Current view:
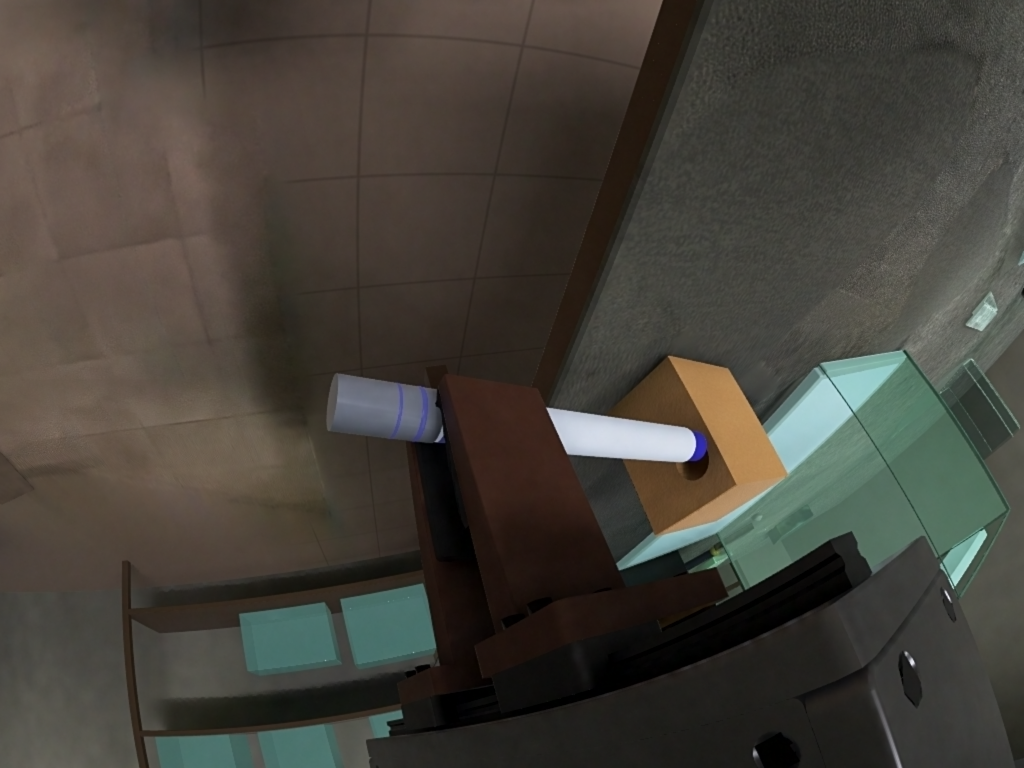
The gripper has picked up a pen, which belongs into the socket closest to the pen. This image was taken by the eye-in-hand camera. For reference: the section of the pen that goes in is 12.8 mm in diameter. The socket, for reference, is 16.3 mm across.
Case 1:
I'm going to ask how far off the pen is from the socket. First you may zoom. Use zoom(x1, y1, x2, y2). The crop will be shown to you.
zoom(590, 330, 800, 540)
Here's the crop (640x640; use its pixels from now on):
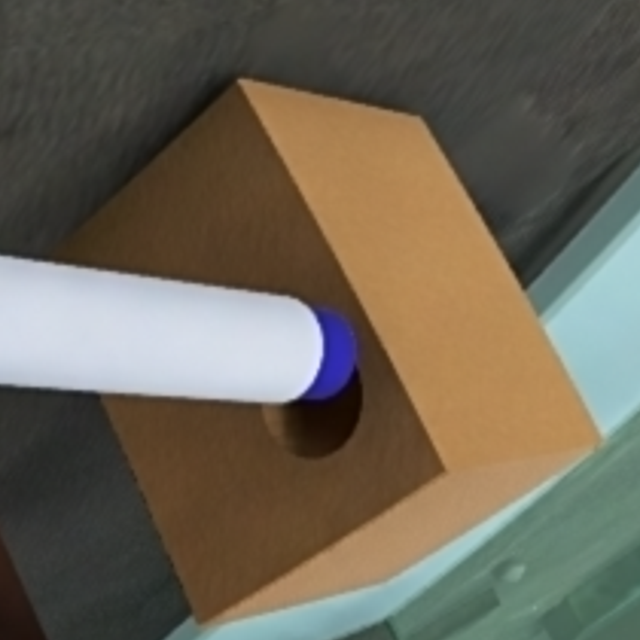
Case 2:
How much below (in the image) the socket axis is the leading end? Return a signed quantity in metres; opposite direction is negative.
-0.0053
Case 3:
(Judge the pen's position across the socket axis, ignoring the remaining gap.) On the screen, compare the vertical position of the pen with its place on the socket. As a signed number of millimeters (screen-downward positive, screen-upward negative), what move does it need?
+5.3 mm
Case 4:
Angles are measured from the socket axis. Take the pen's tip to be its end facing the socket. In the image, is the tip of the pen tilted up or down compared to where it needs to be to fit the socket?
down
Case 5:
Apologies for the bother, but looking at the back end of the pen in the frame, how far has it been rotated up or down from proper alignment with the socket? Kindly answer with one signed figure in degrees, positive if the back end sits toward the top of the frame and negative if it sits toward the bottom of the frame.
+5°
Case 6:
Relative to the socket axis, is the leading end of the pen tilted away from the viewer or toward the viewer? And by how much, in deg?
Toward, 4 degrees
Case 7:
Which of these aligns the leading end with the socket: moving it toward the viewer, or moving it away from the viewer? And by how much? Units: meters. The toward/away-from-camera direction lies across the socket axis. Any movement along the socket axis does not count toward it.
Away, 0.0071 m
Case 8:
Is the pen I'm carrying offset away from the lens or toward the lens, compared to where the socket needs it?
It's offset toward the lens.
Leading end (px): [322, 354]
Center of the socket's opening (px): [310, 396]
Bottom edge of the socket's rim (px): [312, 459]
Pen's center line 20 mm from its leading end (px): [217, 342]
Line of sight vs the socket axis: 34 degrees
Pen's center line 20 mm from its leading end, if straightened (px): [227, 356]
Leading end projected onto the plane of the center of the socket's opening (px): [354, 353]
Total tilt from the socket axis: 6 degrees
